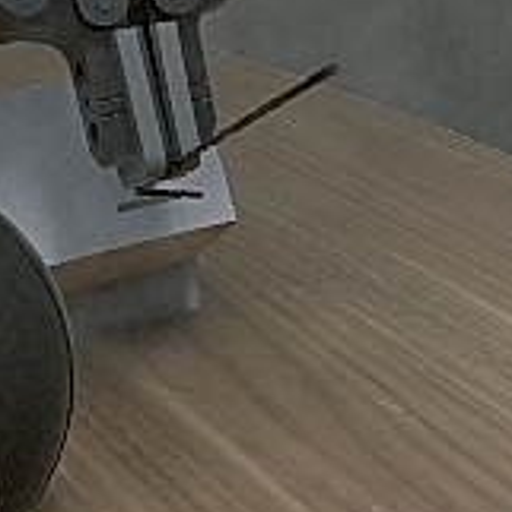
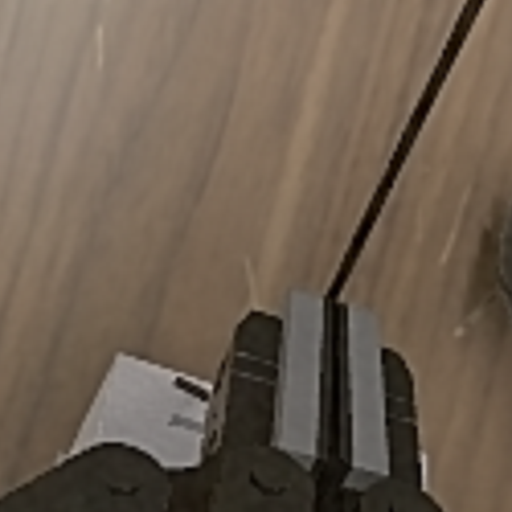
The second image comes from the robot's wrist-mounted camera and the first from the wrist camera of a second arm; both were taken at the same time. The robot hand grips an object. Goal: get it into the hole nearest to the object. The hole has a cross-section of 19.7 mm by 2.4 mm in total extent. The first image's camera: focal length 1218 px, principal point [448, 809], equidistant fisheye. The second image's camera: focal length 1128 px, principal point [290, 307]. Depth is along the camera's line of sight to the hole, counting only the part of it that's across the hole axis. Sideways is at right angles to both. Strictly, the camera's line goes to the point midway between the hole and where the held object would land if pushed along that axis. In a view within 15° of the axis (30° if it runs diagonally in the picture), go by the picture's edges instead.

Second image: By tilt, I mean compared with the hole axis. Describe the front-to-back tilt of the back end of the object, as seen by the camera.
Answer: Leaning away from the camera

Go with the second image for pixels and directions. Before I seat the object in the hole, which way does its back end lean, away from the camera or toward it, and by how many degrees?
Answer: Away from the camera, by 4.1 degrees.

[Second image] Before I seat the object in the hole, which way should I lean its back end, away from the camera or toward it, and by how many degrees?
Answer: Toward the camera, by 4.1 degrees.

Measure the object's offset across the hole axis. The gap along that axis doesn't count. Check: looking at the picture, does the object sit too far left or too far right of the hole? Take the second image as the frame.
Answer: Too far left

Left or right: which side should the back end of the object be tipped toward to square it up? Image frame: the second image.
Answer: Right

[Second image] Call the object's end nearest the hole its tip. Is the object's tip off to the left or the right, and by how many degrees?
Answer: The right, 5.7°

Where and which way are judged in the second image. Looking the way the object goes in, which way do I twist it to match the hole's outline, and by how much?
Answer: Counterclockwise, 15.0°

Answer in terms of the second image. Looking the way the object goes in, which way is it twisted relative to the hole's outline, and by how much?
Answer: Clockwise, 15.0°

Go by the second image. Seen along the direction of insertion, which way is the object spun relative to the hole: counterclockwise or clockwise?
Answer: It's spun clockwise.

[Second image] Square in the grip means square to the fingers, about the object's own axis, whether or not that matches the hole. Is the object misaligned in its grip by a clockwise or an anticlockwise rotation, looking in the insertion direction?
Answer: Clockwise

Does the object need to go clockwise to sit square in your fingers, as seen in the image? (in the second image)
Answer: No
